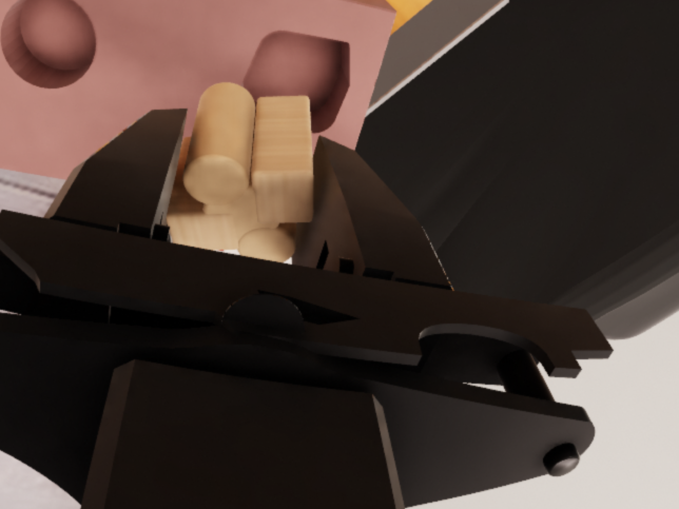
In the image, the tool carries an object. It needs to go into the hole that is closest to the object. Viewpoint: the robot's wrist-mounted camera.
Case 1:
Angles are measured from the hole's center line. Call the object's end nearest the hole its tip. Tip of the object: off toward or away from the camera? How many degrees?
Toward, 9.6°
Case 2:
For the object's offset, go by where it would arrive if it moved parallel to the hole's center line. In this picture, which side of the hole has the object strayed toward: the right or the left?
It has strayed toward the left.
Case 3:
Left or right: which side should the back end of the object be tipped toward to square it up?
Right
